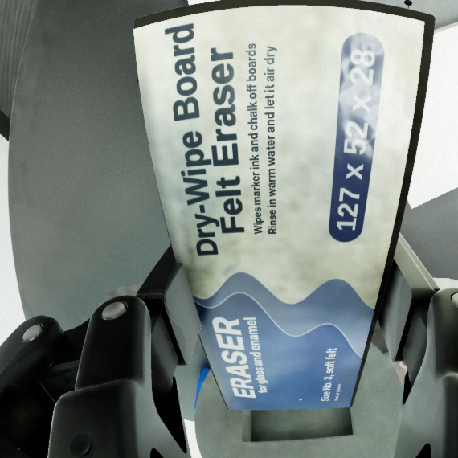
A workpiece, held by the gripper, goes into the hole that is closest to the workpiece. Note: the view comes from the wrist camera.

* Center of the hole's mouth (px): [297, 407]
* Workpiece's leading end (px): [289, 380]
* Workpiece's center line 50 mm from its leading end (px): [288, 294]
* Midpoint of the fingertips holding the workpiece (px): [288, 248]
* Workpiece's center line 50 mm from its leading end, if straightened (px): [268, 307]
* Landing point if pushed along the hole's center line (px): [297, 405]

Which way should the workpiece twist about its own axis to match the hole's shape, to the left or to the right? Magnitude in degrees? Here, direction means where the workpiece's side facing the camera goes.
Right, 0.4°

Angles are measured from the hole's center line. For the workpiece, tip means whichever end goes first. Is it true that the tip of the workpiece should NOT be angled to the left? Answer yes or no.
yes

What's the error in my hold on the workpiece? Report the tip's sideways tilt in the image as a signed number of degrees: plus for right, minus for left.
-8.1°

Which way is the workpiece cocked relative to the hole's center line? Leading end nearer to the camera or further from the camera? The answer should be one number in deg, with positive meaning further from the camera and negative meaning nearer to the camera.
-3.9

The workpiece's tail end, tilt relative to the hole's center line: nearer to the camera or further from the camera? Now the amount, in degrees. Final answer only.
Further, 3.9°
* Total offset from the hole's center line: 1.1 mm
